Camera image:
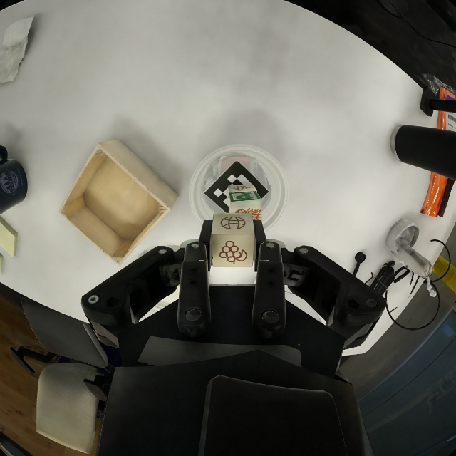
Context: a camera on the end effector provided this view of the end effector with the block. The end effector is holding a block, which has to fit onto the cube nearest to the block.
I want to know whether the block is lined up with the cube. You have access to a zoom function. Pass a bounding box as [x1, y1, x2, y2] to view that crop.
[180, 150, 310, 280]
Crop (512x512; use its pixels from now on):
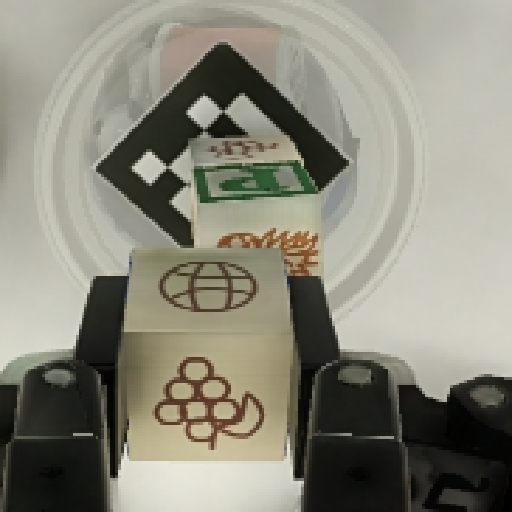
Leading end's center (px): (206, 309)
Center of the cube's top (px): (262, 256)
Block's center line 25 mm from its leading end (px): (207, 386)
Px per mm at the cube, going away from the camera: 3.9
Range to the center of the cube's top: 20.6 cm
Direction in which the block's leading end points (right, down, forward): [0.01, -0.55, 0.84]
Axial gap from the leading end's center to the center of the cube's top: 32.1 mm
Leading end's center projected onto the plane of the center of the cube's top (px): (197, 251)
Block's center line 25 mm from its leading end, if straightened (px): (216, 370)
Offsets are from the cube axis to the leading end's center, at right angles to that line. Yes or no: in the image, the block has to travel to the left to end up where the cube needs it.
No
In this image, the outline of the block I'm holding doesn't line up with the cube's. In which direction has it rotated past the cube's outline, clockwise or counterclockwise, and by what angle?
Clockwise, 4°.
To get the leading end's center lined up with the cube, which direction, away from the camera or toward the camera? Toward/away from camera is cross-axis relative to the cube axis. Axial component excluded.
Away
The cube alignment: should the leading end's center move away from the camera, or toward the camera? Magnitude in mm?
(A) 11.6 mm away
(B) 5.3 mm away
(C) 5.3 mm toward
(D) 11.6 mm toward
B
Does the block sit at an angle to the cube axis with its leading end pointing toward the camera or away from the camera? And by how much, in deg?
Toward, 7°
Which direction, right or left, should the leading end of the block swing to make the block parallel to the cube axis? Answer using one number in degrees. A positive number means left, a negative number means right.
5
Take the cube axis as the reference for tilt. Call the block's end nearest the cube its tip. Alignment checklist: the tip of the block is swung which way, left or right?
right
